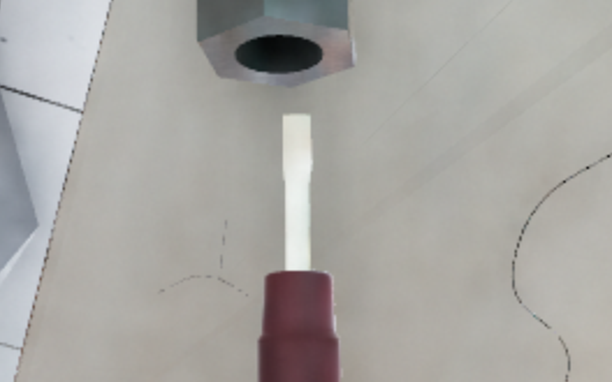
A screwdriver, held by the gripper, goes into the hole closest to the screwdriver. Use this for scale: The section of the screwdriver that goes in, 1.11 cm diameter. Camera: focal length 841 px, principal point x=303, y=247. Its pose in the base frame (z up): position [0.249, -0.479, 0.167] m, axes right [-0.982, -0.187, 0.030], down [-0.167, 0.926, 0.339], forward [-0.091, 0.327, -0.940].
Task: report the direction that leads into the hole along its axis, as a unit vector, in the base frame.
[0.16, -0.83, -0.53]

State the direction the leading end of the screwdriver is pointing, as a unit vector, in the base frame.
[0.16, -0.87, -0.46]

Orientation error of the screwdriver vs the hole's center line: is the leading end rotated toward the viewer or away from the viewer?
toward

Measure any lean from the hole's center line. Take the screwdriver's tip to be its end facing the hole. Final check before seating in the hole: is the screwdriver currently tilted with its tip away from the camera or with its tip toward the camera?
It is tilted with its tip 5° toward the camera.

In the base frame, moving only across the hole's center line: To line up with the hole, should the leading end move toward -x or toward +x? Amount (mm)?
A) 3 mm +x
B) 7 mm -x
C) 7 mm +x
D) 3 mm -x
A

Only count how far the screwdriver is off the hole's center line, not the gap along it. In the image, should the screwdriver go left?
Yes

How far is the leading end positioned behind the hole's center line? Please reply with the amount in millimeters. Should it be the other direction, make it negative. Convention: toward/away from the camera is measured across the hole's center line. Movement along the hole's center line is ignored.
3

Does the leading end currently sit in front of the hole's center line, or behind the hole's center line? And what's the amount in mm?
behind, 3 mm

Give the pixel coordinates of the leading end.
x=296, y=115

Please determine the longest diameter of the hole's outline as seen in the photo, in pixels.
89 px

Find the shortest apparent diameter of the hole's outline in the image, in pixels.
39 px

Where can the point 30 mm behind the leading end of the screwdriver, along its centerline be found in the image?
x=298, y=332

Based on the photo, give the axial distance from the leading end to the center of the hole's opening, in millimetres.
8 mm

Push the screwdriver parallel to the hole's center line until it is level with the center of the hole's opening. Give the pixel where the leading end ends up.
x=295, y=64

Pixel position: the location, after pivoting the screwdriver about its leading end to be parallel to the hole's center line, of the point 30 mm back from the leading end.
x=300, y=331

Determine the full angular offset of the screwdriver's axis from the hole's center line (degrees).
5°
